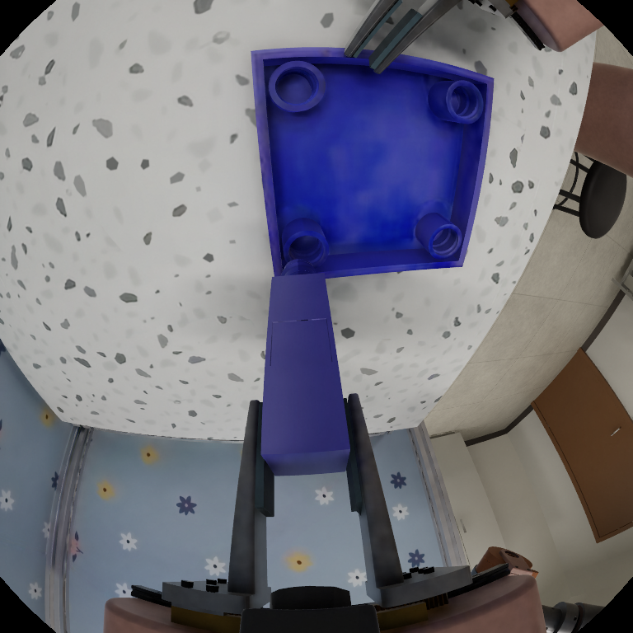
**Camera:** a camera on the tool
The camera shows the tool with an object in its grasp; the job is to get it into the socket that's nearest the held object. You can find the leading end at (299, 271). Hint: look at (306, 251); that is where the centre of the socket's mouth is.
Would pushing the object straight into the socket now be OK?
Not yet. Tilt the object's back end 5° to the right, pivoting on its leading end. Move the object 8 mm to the right and 4 mm toward the viewer. Then slide it straight in.

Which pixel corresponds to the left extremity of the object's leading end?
(284, 274)

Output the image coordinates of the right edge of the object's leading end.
(314, 268)

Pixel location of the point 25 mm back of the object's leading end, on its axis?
(299, 294)

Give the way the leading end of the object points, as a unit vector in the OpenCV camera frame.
[-0.07, -0.68, 0.73]

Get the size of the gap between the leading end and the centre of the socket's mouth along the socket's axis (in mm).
17

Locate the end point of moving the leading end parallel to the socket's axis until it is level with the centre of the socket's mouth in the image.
(296, 259)

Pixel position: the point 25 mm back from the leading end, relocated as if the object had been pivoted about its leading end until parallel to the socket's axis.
(303, 292)
